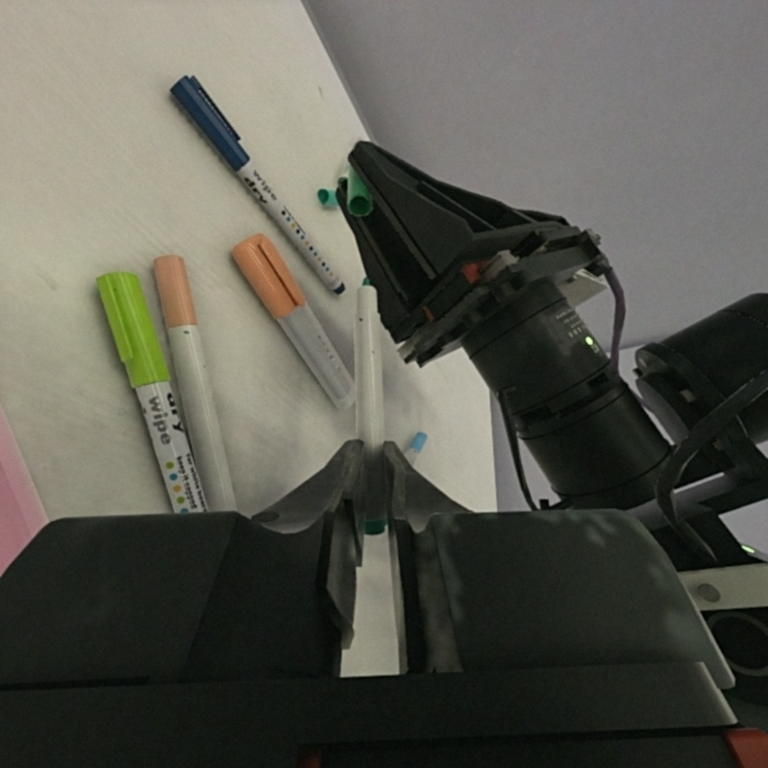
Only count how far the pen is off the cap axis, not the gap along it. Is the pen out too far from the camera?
Yes
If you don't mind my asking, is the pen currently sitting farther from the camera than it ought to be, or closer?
farther
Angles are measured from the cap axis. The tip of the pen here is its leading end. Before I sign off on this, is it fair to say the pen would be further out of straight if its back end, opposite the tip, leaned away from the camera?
Yes
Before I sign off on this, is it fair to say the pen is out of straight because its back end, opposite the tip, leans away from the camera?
Yes
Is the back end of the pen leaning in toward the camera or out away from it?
away
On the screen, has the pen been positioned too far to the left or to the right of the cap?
It has been positioned too far to the right.
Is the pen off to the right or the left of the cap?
It's off to the right.
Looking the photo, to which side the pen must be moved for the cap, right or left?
Left
